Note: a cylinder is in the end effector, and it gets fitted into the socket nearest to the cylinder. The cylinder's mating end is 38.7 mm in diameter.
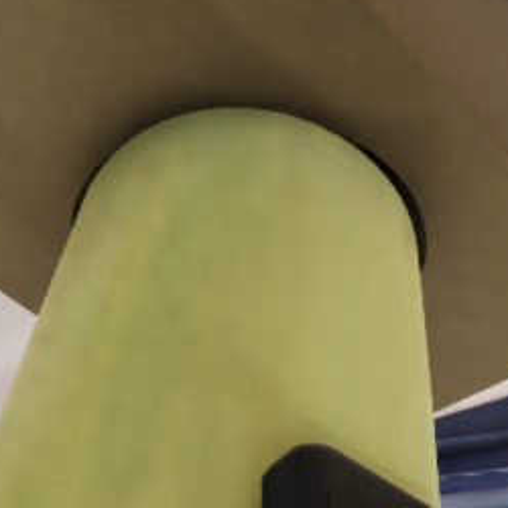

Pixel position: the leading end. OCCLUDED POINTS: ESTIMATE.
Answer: (247, 254)
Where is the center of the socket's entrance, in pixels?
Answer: (249, 248)
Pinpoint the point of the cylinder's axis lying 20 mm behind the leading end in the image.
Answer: (233, 378)
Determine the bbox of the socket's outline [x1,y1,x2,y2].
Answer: [70, 112, 426, 359]
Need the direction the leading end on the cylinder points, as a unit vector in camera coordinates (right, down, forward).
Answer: [0.05, -0.48, 0.88]
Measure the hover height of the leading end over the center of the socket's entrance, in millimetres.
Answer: 4.3 mm
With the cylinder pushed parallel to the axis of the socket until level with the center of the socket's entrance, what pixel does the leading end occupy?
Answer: (249, 227)
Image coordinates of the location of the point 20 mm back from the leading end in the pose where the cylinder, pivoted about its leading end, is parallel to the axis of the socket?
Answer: (240, 403)
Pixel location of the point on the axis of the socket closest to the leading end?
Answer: (247, 276)
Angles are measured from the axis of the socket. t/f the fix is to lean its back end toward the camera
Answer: false
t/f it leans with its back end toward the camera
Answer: true
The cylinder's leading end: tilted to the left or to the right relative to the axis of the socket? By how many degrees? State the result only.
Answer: Right, 2°
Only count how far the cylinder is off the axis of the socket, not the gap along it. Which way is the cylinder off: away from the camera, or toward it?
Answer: toward
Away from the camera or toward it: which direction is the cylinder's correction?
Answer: Away from the camera.
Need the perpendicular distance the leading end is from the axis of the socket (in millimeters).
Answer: 3.6 mm
